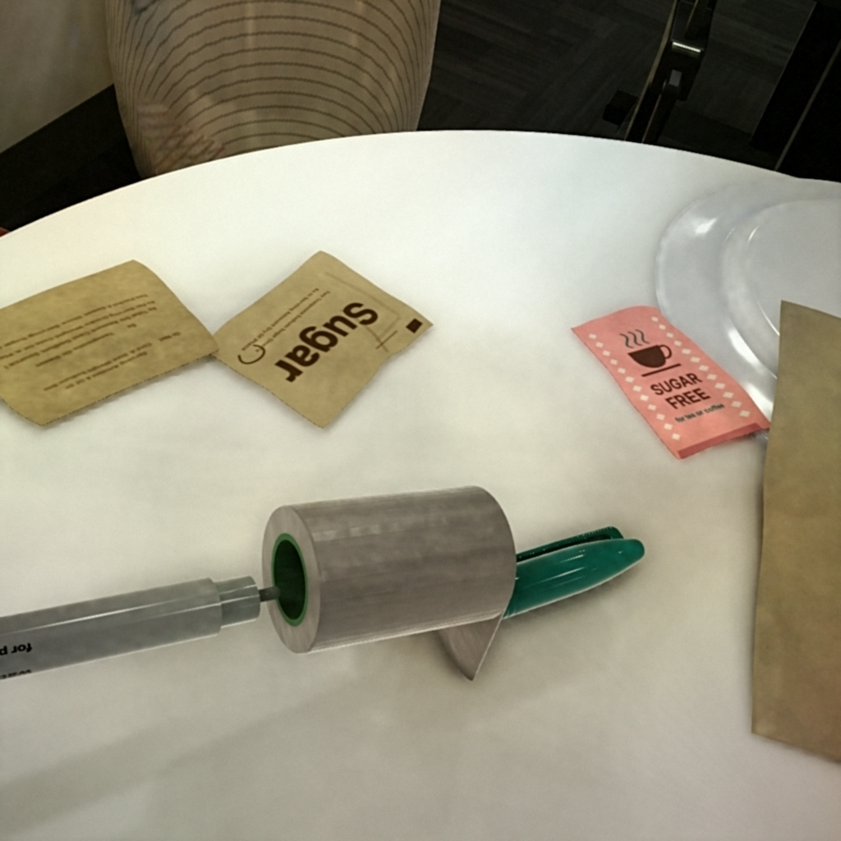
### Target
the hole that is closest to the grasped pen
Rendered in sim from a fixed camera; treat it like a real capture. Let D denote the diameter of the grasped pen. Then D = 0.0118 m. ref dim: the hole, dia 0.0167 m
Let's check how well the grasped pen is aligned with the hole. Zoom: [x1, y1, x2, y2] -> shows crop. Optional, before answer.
[80, 460, 360, 740]
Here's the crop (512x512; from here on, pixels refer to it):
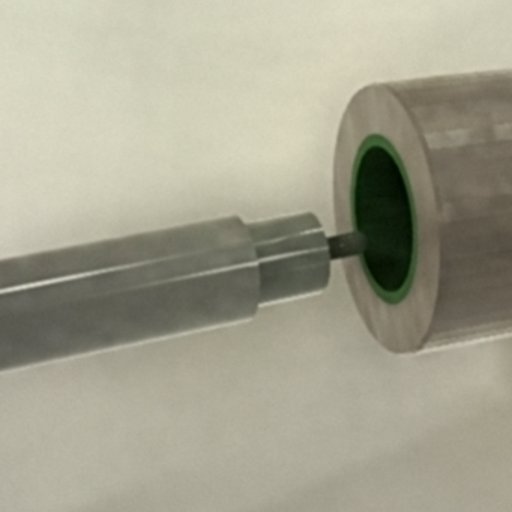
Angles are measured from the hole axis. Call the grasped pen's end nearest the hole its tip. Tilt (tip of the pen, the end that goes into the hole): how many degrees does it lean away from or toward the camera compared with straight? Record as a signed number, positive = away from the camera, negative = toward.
1.6°
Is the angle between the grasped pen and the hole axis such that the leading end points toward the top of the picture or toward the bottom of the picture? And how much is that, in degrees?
2.6° up
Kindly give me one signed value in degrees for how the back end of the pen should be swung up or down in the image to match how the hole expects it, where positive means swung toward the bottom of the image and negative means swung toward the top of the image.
-2.6°
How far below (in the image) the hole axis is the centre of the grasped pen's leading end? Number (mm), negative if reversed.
2
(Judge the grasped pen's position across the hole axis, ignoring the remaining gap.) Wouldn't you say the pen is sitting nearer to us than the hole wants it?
No
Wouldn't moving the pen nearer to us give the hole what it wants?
Yes
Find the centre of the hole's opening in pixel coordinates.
(382, 218)
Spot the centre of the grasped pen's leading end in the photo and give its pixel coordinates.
(367, 240)
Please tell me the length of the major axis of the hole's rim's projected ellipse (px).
147
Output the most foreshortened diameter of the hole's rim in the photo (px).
56
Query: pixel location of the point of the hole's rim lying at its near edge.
(411, 214)
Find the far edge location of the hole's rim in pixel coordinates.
(356, 223)
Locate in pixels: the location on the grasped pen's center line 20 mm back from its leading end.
(199, 275)
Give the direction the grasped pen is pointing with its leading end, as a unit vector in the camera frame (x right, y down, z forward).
[0.84, -0.09, 0.54]
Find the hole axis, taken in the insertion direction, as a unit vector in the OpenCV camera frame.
[0.86, -0.05, 0.51]
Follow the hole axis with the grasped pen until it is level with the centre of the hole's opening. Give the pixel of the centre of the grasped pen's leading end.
(373, 239)
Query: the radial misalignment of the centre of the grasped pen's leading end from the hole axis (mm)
4
